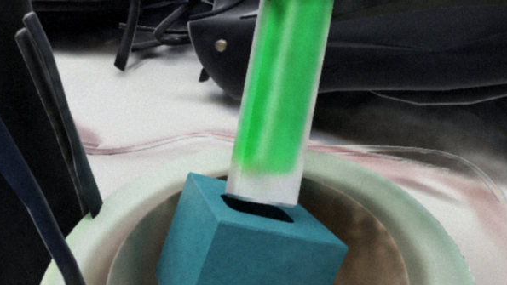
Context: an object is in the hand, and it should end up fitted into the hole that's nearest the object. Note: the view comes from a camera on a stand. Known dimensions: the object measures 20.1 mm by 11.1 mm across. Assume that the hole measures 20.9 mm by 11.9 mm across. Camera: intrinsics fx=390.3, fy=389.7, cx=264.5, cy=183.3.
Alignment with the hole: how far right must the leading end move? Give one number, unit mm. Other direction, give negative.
0

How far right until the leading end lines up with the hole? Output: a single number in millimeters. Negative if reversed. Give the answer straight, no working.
0

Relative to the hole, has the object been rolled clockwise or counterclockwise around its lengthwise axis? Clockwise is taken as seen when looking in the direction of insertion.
Counterclockwise

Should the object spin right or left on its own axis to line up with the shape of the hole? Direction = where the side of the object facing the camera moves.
Left

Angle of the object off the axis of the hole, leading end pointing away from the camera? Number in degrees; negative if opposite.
-12

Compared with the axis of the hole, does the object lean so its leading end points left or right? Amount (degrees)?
Right, 11 deg
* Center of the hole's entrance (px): [257, 208]
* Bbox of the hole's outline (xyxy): [217, 192, 298, 224]
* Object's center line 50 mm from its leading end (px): [293, 25]
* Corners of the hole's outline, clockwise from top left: [217, 192], [280, 207], [298, 224], [229, 209]
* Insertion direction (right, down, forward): [-0.36, 0.91, 0.21]
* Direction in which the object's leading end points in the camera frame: [-0.18, 0.98, 0.00]
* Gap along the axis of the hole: 2 mm
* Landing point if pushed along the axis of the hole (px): [258, 208]
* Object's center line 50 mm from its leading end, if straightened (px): [331, 23]
